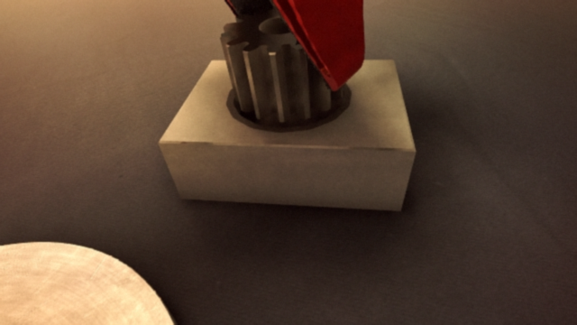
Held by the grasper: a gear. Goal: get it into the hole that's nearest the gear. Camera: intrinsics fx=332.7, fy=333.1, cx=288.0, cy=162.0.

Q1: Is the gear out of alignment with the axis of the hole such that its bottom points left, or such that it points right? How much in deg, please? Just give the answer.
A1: 3 degrees right
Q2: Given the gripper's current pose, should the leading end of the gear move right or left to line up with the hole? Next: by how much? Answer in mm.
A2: 0.6 mm left
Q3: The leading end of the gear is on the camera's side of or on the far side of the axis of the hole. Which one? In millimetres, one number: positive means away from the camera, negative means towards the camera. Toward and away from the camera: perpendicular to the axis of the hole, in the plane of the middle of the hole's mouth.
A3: -2.0
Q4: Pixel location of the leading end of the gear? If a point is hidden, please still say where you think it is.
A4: [289, 89]
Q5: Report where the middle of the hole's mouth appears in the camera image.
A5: [288, 94]
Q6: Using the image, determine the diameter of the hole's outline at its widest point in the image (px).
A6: 110
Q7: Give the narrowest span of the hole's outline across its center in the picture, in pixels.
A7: 58
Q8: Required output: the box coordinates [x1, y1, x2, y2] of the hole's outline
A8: [233, 69, 343, 127]
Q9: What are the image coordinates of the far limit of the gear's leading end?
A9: [287, 63]
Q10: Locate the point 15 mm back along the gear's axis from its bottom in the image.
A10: [285, 53]
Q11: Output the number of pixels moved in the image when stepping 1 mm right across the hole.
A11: 2.5
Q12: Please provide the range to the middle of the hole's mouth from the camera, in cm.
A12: 13.6 cm
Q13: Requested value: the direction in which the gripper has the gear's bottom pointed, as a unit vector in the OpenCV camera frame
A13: [0.10, 0.72, 0.69]
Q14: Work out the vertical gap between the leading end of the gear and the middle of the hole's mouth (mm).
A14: 3.4
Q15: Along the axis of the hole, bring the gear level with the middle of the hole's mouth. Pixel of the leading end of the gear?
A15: [290, 97]
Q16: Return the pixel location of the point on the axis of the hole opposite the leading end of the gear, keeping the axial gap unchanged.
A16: [288, 87]
